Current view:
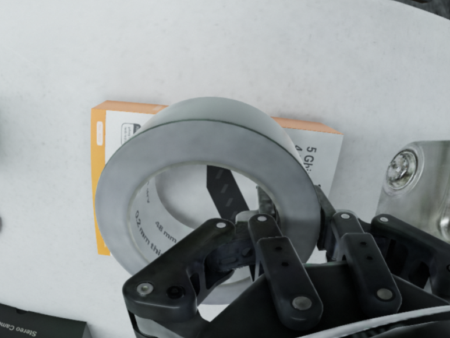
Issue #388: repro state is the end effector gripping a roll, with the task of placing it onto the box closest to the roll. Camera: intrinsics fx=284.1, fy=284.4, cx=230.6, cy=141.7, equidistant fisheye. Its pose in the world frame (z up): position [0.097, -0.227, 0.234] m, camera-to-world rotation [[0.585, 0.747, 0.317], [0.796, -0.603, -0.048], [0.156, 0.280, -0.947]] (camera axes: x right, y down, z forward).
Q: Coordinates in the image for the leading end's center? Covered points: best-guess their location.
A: (212, 186)
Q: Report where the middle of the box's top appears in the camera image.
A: (215, 200)
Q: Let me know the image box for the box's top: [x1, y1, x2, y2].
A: [90, 107, 344, 261]
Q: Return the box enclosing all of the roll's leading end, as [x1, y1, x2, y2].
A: [126, 97, 302, 253]
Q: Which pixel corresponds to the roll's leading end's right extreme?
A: (302, 173)
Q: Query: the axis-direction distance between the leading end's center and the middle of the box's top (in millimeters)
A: 26.0 mm
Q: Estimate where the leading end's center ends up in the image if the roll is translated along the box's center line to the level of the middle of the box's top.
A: (208, 171)
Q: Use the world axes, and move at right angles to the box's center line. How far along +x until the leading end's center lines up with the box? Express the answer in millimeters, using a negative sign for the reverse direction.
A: 22.7
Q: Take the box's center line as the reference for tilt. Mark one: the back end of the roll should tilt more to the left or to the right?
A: right
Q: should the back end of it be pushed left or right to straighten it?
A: right
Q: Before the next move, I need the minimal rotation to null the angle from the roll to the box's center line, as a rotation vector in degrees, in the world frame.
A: [-10, 3, 0]
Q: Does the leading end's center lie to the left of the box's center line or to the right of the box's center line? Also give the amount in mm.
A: Left, 0.1 mm
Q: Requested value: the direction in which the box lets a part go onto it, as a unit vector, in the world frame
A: [0.00, 0.00, -1.00]
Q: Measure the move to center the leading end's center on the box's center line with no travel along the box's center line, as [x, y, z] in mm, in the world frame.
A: [22.7, -11.1, 0.0]
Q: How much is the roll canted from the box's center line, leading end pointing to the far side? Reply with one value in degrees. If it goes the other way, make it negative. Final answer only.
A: -2
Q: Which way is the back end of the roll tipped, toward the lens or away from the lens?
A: Away from the lens
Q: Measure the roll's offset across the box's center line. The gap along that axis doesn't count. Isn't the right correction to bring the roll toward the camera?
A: No
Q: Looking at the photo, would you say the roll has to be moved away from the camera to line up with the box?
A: Yes
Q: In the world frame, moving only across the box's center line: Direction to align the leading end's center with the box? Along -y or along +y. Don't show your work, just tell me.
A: -y
